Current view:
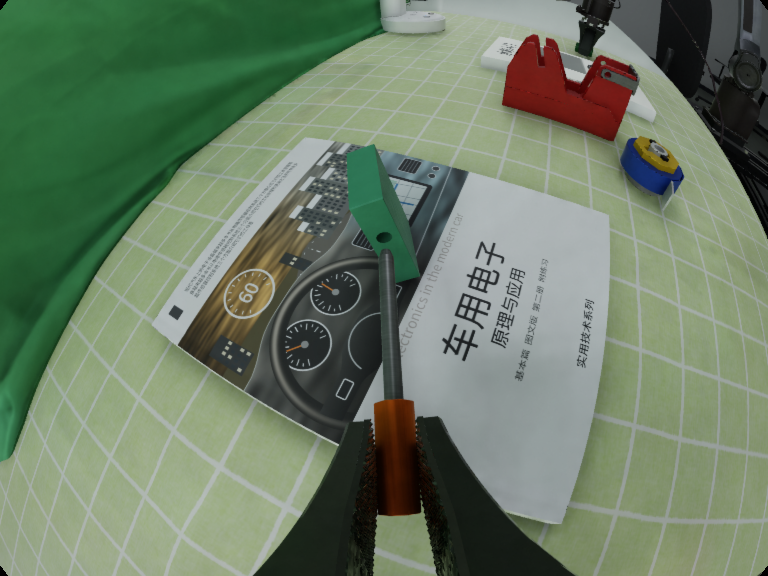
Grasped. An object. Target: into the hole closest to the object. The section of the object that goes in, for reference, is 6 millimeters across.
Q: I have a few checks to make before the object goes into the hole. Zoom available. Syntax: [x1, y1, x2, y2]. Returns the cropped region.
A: [320, 220, 440, 340]
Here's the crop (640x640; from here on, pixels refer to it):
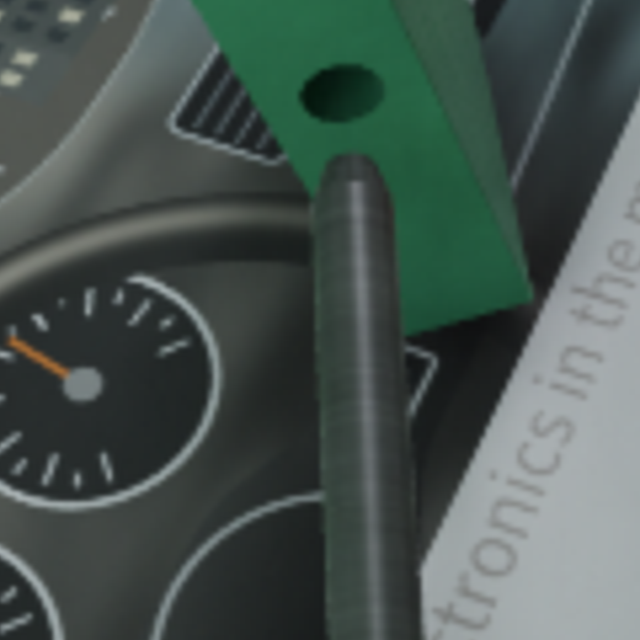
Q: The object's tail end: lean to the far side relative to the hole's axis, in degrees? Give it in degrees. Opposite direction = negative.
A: -1
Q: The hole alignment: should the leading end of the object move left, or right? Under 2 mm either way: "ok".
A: ok
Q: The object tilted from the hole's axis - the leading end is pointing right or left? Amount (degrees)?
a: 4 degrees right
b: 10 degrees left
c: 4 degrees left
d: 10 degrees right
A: a
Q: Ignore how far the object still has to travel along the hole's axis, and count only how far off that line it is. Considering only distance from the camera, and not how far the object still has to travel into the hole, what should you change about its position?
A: Move it farther from the camera
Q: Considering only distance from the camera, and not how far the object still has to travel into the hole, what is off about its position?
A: It is too close to the camera
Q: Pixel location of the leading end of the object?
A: [350, 169]
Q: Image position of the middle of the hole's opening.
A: [342, 94]
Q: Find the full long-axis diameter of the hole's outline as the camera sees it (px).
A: 86 px
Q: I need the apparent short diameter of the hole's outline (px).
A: 57 px
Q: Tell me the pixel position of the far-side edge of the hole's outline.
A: [346, 121]
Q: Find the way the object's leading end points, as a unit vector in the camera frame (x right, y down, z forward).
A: [-0.04, -0.83, 0.56]
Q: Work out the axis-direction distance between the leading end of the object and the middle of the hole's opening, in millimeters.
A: 9.1 mm
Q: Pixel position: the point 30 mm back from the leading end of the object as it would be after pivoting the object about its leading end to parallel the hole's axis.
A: [400, 527]
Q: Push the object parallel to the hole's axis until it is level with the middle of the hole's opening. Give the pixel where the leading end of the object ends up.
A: [337, 80]
